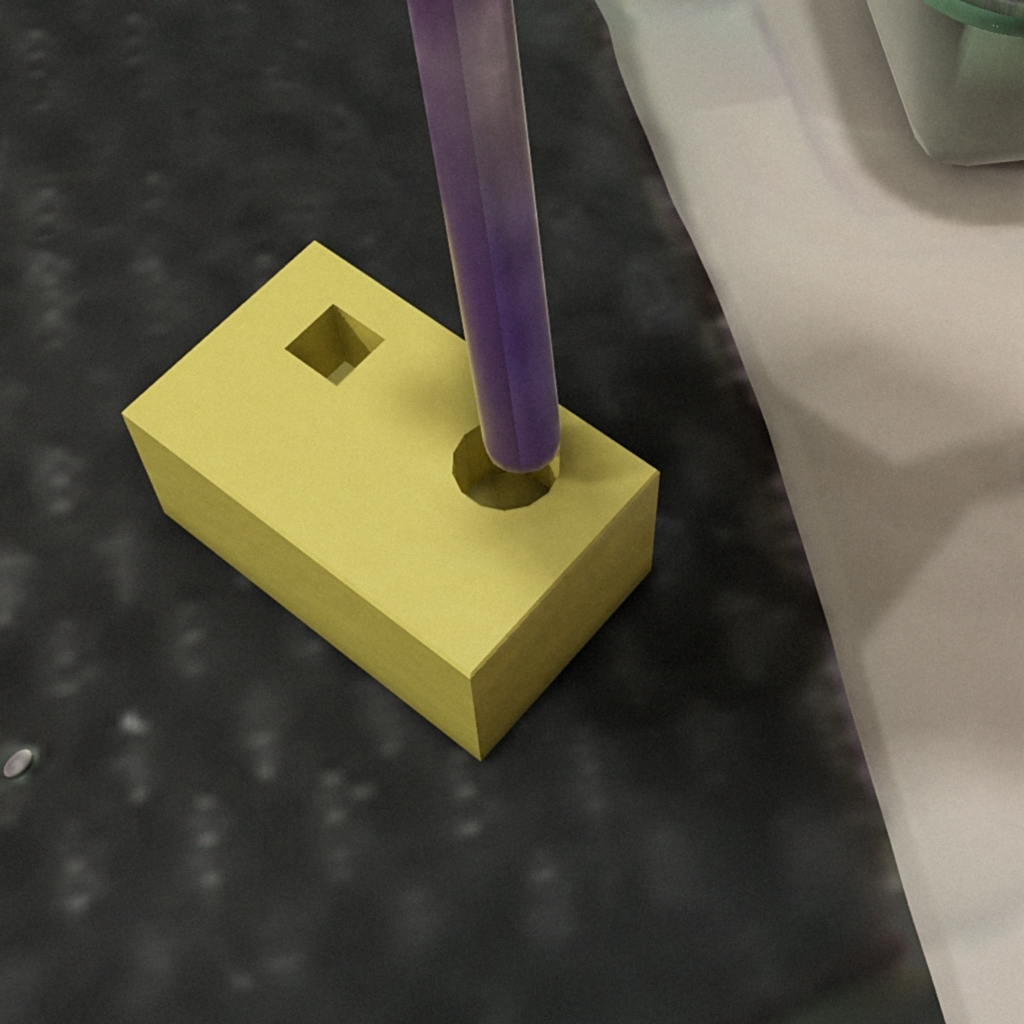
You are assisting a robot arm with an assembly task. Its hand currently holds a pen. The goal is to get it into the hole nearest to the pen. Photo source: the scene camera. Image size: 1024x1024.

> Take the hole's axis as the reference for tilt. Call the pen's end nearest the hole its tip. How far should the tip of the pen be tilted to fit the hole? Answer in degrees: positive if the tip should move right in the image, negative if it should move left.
-3°
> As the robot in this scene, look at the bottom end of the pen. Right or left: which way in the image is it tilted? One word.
right
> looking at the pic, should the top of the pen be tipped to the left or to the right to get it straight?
right
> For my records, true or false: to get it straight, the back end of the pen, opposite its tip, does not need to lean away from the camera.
True
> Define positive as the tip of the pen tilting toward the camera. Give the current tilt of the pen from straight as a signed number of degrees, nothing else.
7
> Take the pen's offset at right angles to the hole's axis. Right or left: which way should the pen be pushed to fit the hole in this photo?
It should be pushed to the left.
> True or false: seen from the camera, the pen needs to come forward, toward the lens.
False
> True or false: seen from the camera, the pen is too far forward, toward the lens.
True
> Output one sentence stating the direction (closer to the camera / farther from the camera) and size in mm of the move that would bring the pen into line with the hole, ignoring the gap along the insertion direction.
Move it 0.6 mm farther from the camera.
